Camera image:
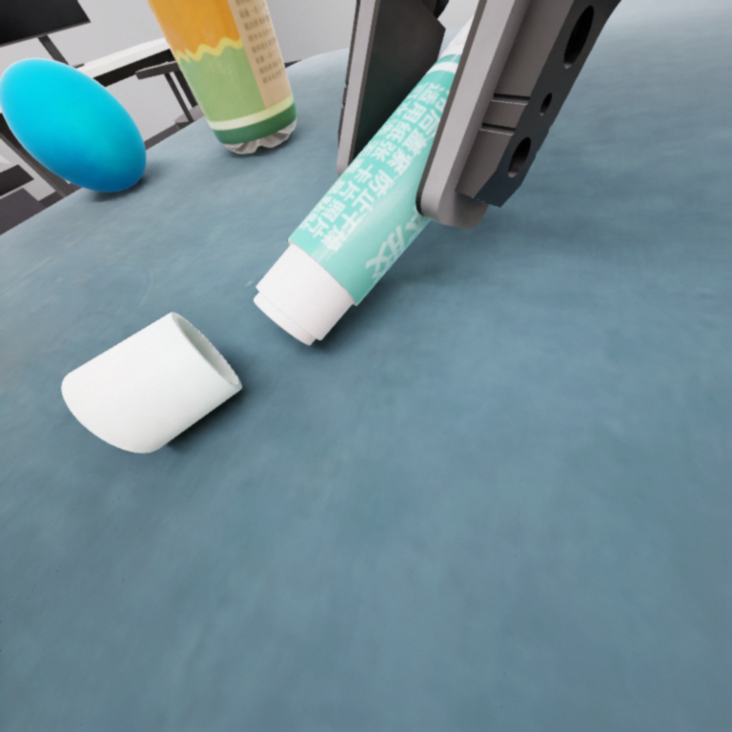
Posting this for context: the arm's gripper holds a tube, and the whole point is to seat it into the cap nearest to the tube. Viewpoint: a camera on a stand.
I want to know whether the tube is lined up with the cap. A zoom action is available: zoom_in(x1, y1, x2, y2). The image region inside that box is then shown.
zoom_in(90, 120, 470, 500)
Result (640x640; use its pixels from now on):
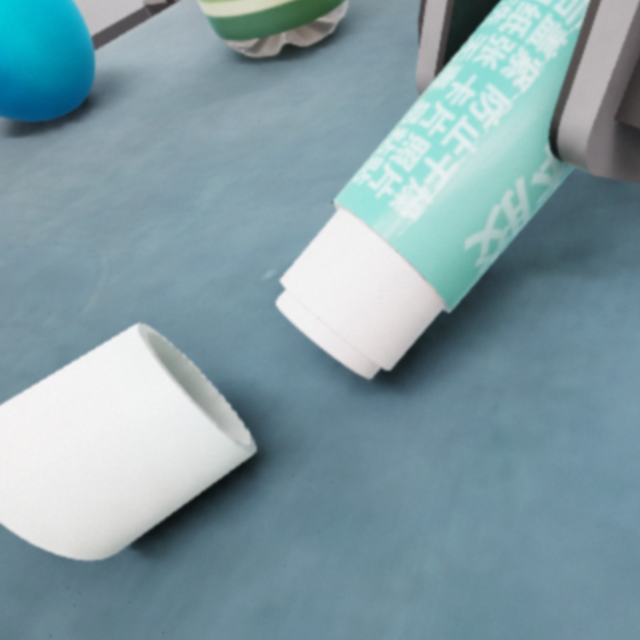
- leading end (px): (325, 341)
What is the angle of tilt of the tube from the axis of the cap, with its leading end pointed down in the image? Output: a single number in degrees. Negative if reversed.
15
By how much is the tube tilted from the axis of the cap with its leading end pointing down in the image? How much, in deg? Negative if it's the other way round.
15
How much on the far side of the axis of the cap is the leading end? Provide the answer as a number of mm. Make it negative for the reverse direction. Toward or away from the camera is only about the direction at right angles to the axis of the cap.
-5
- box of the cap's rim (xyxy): [146, 332, 250, 444]
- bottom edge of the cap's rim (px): (250, 443)
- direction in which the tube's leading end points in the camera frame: [-0.66, 0.75, 0.04]
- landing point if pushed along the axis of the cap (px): (218, 415)
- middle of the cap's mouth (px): (203, 390)
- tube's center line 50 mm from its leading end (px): (530, 100)
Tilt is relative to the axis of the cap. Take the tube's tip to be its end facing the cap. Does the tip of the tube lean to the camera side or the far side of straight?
It leans to the far side, by 12°.
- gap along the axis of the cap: 19 mm
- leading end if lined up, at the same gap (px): (307, 321)
